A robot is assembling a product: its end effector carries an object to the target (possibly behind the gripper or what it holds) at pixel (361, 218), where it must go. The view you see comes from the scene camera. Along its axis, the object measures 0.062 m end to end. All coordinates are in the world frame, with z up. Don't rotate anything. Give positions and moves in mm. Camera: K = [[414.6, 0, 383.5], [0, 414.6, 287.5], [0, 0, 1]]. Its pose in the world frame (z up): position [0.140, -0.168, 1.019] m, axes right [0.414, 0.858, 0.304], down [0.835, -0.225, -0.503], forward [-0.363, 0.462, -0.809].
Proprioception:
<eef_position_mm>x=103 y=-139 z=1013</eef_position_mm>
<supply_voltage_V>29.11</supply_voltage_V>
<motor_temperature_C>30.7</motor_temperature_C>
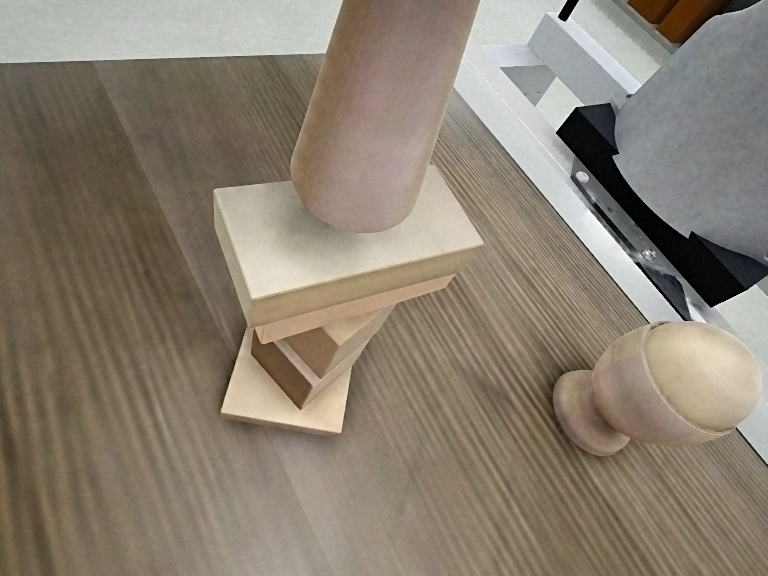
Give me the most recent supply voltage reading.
29.11 V
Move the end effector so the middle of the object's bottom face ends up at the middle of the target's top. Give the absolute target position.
x=97 y=-129 z=993
